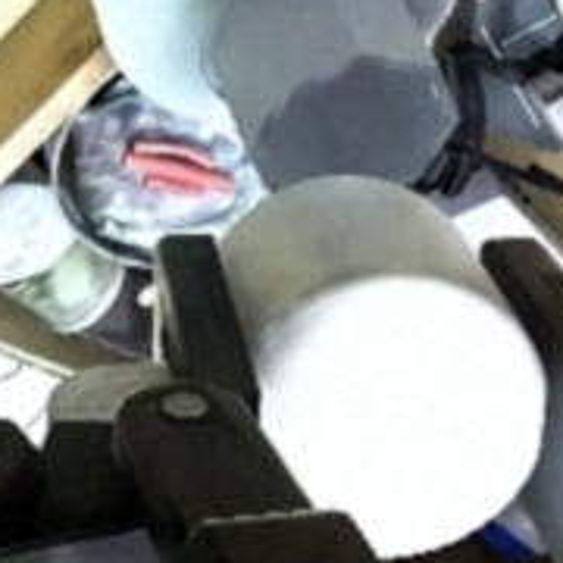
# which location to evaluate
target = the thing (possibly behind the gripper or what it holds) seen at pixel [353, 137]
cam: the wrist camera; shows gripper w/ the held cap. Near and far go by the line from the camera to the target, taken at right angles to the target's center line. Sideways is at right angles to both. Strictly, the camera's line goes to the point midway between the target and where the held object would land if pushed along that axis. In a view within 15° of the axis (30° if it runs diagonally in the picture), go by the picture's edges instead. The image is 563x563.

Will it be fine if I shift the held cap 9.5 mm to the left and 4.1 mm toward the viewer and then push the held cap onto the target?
No. That move goes the wrong way. Swing the held cap's back end 26 deg away from the viewer, pivoting on its leading end. Shift the held cap 9.5 mm to the right and 4.1 mm toward the viewer. Then guide it straight on.

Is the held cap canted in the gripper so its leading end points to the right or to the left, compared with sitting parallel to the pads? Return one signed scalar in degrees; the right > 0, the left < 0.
0
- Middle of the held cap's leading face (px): (337, 304)
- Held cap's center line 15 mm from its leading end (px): (365, 369)
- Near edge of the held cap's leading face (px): (284, 186)
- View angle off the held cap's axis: 29 deg
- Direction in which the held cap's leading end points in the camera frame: [0.00, -0.29, 0.96]
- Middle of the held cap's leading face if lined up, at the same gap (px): (407, 254)
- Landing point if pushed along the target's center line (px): (290, 186)
